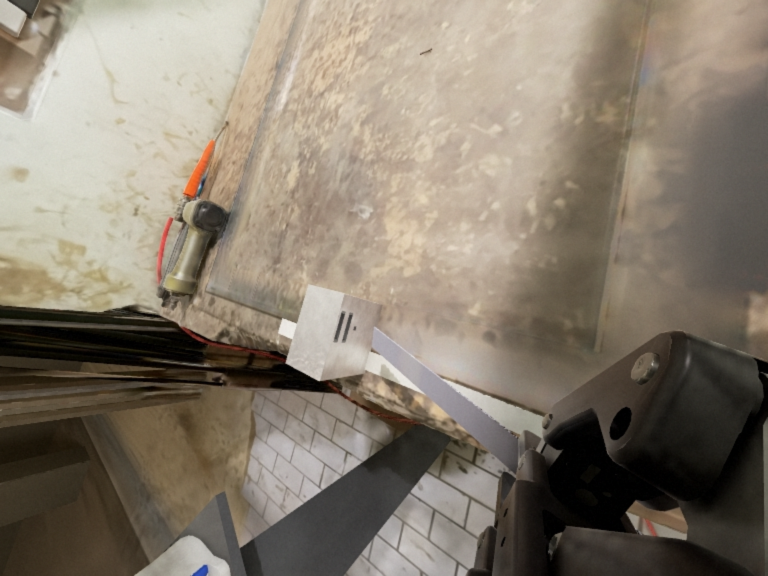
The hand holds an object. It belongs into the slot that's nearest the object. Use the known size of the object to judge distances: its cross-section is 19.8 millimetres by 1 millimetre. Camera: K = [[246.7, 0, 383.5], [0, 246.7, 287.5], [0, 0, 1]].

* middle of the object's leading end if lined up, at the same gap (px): (373, 336)
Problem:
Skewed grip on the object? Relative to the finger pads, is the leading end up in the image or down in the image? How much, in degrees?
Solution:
0 deg
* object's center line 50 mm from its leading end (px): (414, 371)
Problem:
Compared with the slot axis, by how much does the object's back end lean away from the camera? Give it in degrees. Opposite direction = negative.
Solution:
-13
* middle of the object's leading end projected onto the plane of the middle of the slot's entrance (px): (347, 328)
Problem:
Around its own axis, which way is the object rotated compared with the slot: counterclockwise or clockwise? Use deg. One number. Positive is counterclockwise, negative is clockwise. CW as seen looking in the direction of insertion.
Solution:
+24
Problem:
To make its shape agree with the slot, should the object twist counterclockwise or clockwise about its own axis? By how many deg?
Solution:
clockwise, 24 deg
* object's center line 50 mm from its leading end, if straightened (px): (427, 355)
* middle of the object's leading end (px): (373, 336)
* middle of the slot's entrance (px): (347, 327)
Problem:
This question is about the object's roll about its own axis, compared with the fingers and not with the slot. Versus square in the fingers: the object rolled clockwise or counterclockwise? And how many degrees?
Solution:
counterclockwise, 25 deg
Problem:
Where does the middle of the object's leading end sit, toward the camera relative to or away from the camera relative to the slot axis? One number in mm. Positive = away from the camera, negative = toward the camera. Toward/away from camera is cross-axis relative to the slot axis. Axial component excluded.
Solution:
0.0
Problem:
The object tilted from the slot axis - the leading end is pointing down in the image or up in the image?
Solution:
up
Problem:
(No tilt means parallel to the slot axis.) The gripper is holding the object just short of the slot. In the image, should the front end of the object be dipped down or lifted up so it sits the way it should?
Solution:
down
